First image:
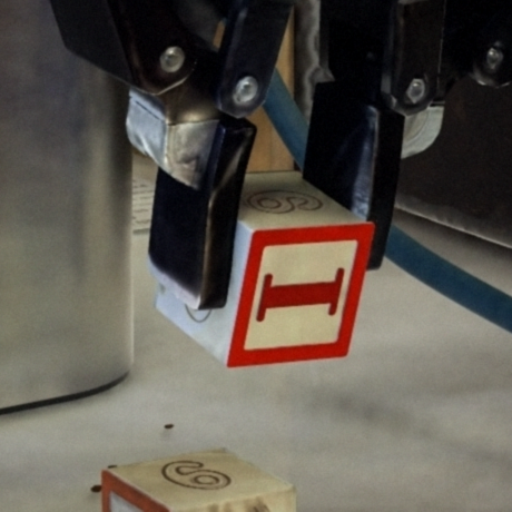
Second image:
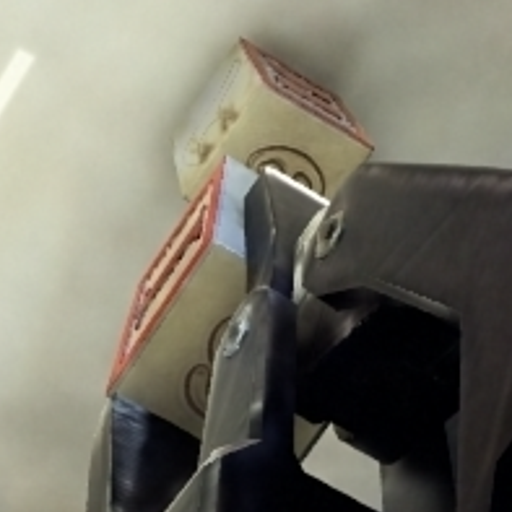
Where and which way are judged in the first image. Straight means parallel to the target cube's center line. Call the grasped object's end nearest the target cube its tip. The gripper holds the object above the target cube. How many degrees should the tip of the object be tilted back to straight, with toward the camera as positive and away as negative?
+6°
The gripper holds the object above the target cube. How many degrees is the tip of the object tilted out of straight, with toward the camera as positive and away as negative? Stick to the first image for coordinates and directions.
-6°
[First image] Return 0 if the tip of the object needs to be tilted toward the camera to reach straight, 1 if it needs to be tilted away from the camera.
0
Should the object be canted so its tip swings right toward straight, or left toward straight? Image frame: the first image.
Right
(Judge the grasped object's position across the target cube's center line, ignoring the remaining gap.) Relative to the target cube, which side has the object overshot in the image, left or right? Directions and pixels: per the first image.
Right
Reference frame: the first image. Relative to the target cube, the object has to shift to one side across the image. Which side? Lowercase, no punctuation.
left
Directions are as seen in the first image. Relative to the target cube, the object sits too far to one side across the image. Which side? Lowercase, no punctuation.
right
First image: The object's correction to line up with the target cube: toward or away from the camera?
Away
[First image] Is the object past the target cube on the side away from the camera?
No
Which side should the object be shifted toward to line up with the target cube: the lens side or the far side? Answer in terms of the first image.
the far side
